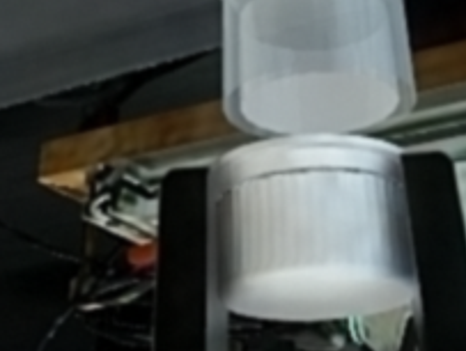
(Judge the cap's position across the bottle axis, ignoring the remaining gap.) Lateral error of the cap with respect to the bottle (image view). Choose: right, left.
Left
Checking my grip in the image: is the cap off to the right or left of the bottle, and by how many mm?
Left, 2 mm
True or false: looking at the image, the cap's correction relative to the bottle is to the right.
True
